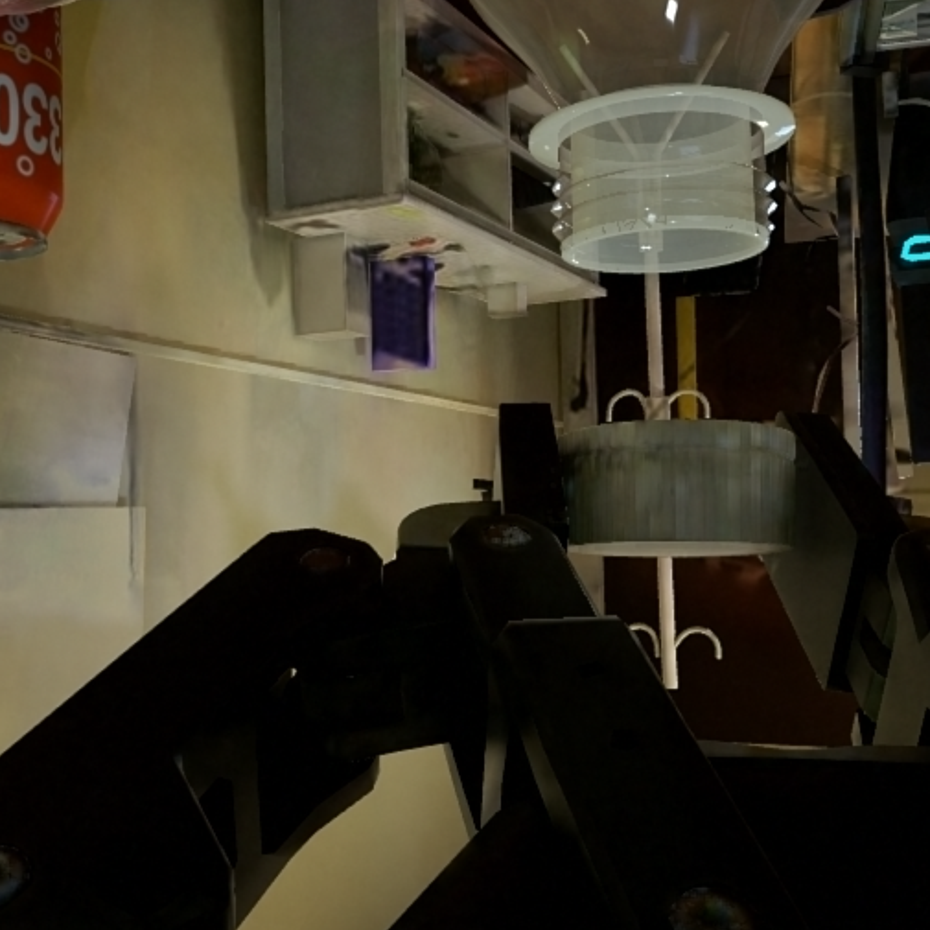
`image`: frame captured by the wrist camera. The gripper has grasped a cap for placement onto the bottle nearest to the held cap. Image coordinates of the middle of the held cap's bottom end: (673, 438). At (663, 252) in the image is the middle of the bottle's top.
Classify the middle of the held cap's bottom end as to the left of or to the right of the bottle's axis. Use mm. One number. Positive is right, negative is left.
+1
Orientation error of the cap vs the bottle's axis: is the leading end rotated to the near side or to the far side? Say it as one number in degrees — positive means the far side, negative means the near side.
+5
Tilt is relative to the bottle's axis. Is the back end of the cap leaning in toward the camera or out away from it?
toward
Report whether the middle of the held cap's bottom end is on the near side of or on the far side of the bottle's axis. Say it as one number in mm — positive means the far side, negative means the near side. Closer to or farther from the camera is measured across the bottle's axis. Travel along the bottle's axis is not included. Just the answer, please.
+11
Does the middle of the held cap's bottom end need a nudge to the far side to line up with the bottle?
No
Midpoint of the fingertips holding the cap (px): (655, 471)
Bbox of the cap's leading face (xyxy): [556, 417, 794, 455]
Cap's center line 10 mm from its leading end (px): (674, 514)
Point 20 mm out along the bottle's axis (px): (669, 415)
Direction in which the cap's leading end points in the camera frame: [0.01, -0.99, 0.12]
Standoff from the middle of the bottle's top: 22 mm
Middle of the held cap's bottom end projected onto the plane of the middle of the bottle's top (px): (668, 269)
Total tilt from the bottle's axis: 6 degrees
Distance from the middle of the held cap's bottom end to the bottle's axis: 11 mm
